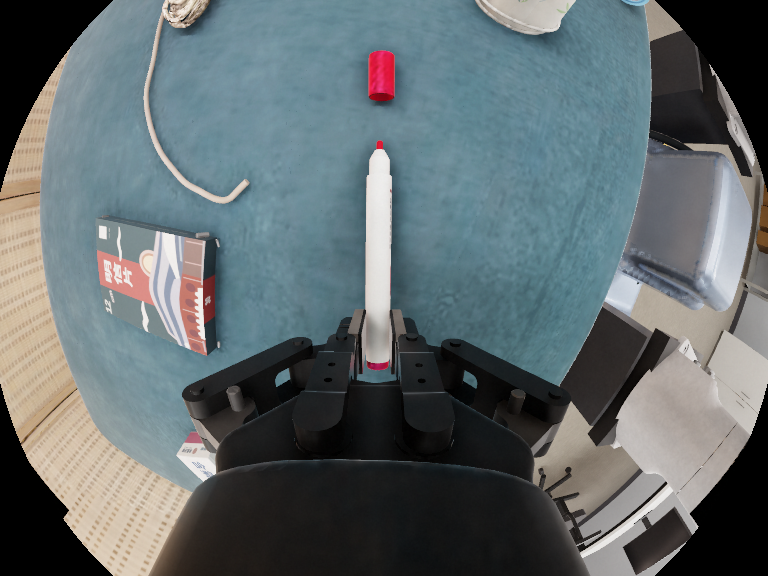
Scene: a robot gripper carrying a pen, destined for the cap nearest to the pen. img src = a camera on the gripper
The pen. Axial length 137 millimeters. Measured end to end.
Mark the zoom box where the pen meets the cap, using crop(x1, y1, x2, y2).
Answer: crop(320, 70, 450, 200)
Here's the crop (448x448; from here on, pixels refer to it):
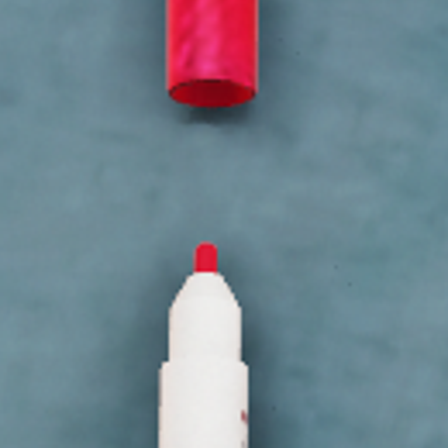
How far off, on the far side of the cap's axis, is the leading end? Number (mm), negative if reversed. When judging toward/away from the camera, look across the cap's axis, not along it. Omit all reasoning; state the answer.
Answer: 2
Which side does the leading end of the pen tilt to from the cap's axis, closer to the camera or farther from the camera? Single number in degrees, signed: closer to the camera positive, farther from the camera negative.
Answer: -16
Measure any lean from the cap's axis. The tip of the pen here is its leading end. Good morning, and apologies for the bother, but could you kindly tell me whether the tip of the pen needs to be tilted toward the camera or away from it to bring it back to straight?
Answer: Toward
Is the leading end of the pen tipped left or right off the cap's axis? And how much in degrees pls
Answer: right, 1°
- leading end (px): [206, 244]
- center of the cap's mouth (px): [212, 94]
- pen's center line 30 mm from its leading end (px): [203, 401]
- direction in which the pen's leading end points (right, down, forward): [0.01, -1.00, -0.07]
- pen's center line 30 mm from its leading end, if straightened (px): [206, 408]
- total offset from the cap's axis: 2 mm
